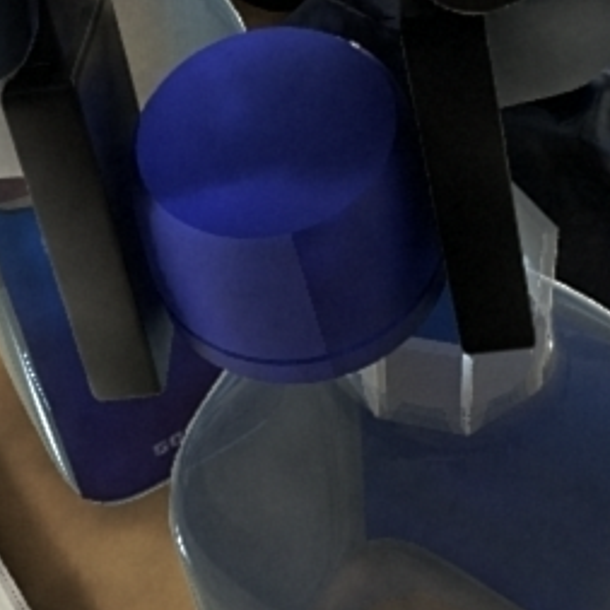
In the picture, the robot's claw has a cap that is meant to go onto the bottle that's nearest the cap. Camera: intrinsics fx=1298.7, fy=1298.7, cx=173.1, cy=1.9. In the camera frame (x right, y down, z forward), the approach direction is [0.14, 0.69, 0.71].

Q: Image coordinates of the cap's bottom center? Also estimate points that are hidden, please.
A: [302, 250]
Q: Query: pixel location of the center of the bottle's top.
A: [437, 249]
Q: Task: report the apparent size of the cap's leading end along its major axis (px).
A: 299 px
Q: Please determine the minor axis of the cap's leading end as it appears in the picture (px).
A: 253 px
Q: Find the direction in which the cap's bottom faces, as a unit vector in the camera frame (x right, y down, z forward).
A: [0.24, 0.68, 0.69]
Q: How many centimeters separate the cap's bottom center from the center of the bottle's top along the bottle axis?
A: 0.45 cm
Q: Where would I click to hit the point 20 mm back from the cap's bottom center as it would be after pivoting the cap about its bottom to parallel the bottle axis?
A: [287, 134]
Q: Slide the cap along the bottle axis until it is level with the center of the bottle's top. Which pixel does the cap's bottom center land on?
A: [305, 273]
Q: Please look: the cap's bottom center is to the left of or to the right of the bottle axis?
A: left
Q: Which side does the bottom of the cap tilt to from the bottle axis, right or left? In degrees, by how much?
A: right, 5.7 degrees
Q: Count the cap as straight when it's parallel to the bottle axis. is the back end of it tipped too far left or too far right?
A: left
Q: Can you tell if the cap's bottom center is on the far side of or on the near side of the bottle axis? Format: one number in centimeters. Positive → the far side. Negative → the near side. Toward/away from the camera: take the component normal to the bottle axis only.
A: -0.24
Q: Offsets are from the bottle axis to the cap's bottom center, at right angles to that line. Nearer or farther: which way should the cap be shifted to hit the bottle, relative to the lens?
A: Farther
